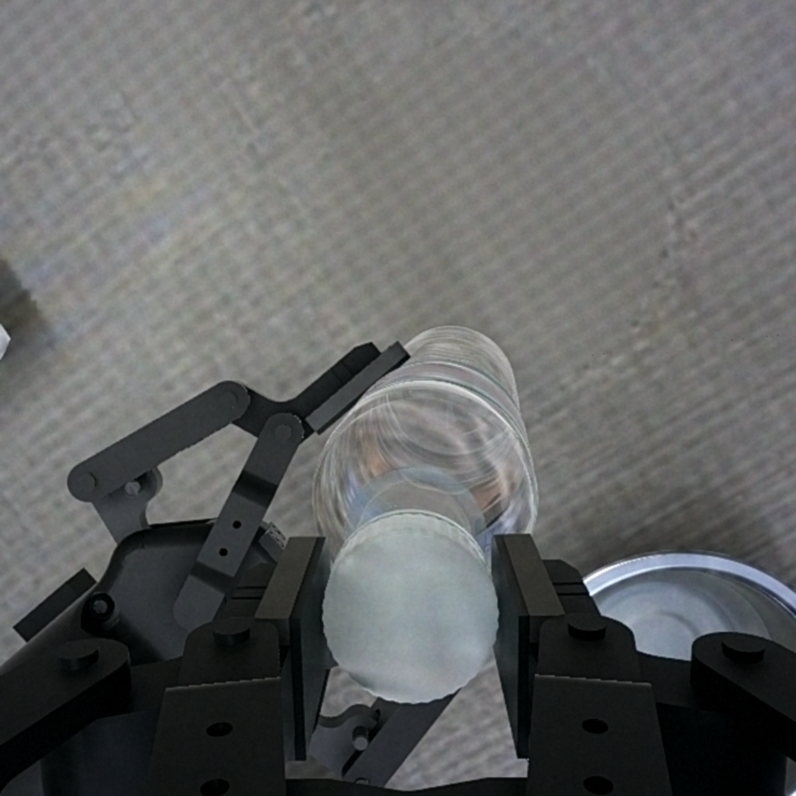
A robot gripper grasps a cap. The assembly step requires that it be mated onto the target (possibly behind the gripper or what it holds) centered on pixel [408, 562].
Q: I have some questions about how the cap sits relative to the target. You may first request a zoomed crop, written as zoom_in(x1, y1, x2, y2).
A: zoom_in(230, 450, 500, 720)
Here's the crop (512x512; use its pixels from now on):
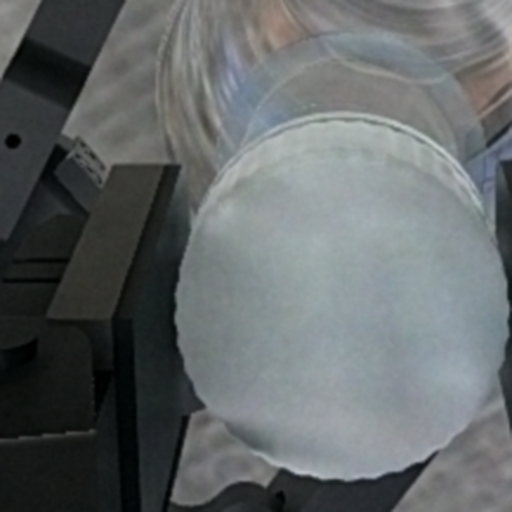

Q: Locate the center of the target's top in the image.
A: (338, 213)

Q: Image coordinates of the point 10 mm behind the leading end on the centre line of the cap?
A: (340, 297)

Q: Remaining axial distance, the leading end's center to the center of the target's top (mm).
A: 14.2 mm

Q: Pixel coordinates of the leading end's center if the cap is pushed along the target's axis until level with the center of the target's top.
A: (353, 214)

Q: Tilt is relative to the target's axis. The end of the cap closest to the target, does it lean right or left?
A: It leans left.

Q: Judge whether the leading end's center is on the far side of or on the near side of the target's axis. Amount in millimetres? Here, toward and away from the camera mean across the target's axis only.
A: 0.3 mm to the near side

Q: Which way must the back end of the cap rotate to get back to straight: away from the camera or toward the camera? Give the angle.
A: Away from the camera, 8.7°

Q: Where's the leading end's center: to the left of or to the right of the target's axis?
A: Right
